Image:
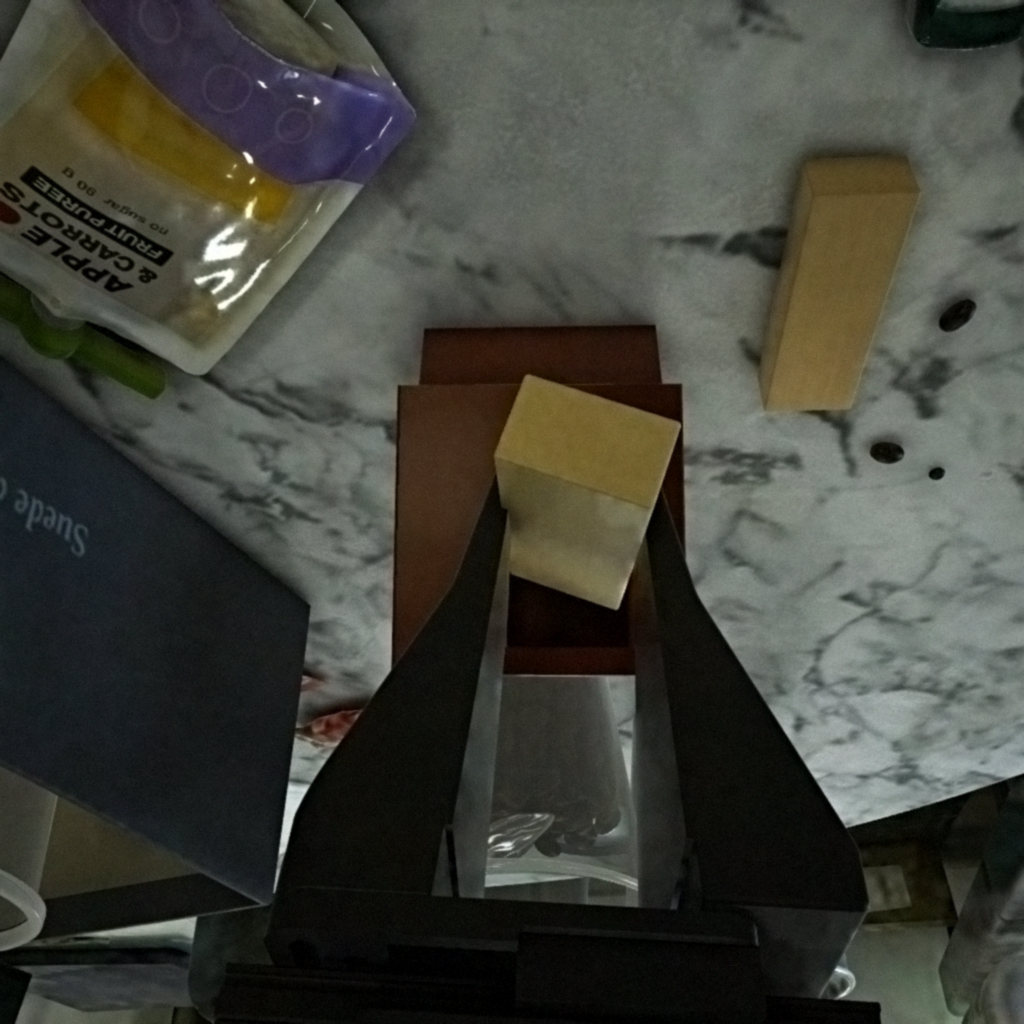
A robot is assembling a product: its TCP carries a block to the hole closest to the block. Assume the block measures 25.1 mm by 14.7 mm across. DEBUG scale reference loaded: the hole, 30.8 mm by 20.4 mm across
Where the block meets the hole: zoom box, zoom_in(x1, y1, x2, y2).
zoom_in(390, 330, 730, 670)
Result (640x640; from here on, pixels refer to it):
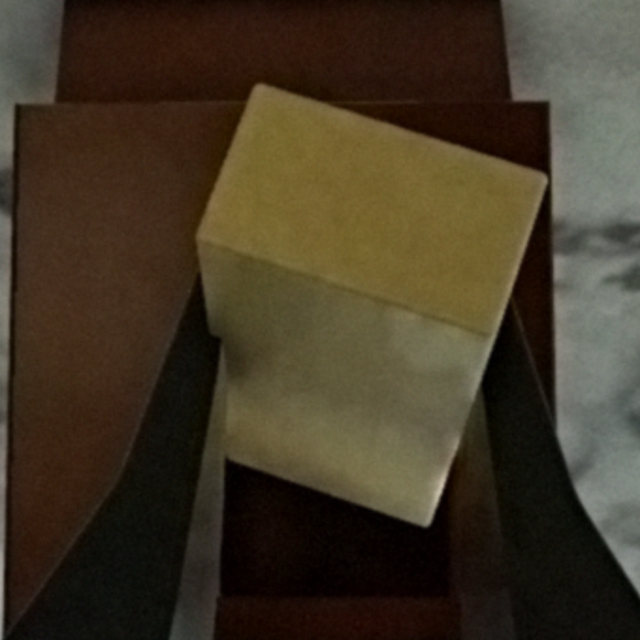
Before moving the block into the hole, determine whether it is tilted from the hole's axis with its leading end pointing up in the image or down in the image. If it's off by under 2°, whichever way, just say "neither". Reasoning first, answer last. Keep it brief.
Leading end at [346, 436]
50 mm back along its center line: [361, 302]
If it were straight, that would be at [359, 384]
The difference has a component of 83.6 px up in the image
At about 10.8 px/mm, that's 83.6 / 10.8 = 7.7 mm
Its tail end leans asin(7.7 / 50) = 9° that way, so its leading end points down in the image
Answer: down
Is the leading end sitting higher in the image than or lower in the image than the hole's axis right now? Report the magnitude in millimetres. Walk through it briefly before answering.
Leading end at [346, 436], hole at [338, 511]
Gap along the axis ≈ 5.3 mm
Pushed straight in, it lands at [345, 441]
Its miss has a component of 70.2 px up in the image
Scale that way ≈ 8.31 px/mm
Offset = 70.2 / 8.31 = 8.4 mm
Answer: 8.4 mm higher
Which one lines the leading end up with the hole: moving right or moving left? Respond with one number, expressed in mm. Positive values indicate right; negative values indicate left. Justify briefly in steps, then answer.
Leading end at [346, 436], hole at [338, 511]
Gap along the axis ≈ 5.3 mm
Pushed straight in, it lands at [345, 441]
Its miss has a component of 7.8 px right
Scale that way ≈ 8.33 px/mm
Offset = 7.8 / 8.33 = 0.9 mm
Answer: -0.9
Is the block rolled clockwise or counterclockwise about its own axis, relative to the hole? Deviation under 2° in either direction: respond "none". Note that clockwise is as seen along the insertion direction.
clockwise
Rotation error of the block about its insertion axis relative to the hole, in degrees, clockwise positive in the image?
+19
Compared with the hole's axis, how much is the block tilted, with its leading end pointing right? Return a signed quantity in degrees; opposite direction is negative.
0
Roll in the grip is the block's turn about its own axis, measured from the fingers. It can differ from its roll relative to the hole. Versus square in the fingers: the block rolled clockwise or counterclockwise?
clockwise
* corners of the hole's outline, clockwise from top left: [210, 426], [465, 426], [468, 597], [209, 596]
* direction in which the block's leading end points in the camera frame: [0.03, 0.30, 0.95]
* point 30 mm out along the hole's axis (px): [343, 495]
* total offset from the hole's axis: 8.5 mm
